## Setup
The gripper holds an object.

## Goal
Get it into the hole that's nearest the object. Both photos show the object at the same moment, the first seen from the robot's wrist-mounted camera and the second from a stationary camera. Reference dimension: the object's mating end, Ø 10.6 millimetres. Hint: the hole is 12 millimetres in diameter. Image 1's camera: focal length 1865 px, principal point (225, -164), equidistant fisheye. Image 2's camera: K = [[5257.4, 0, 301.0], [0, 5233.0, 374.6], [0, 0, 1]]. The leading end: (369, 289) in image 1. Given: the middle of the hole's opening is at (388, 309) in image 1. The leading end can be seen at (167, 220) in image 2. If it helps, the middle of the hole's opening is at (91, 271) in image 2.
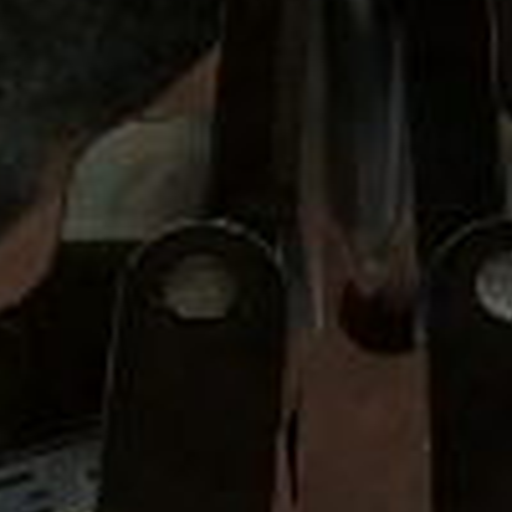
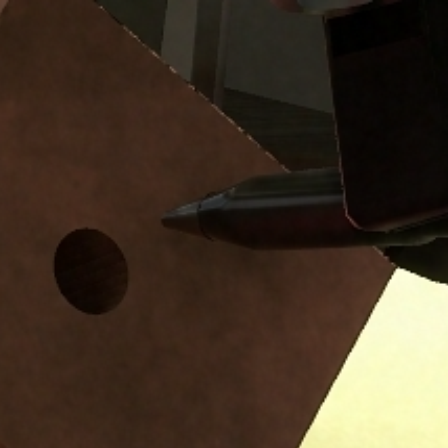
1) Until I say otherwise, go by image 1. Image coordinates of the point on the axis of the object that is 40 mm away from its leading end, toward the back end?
(365, 54)
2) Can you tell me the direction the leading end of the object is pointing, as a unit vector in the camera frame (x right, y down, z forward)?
[0.07, 0.73, 0.68]
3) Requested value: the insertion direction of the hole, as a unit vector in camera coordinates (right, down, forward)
[-0.02, 0.60, 0.80]
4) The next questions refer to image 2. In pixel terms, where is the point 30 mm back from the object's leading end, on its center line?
(317, 209)
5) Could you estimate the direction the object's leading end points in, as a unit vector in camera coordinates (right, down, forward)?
[-0.66, 0.03, 0.75]
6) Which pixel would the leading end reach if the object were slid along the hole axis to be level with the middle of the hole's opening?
(108, 243)
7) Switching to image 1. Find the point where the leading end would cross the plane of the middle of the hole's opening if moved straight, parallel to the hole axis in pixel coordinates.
(358, 337)
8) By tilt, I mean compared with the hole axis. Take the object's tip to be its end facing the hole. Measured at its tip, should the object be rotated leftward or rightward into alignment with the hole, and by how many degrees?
Leftward, 8°
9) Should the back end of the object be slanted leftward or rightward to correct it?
It should be slanted rightward.
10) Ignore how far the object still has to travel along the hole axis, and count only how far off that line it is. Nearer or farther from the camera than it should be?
nearer
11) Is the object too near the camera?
Yes
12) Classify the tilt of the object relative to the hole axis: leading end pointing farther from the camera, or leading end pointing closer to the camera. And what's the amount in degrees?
closer, 8°
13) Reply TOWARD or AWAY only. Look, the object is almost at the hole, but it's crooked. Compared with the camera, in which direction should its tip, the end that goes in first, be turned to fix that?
AWAY
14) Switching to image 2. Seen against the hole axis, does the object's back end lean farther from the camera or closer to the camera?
farther
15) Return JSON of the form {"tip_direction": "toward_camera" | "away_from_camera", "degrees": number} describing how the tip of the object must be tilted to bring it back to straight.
{"tip_direction": "away_from_camera", "degrees": 3}
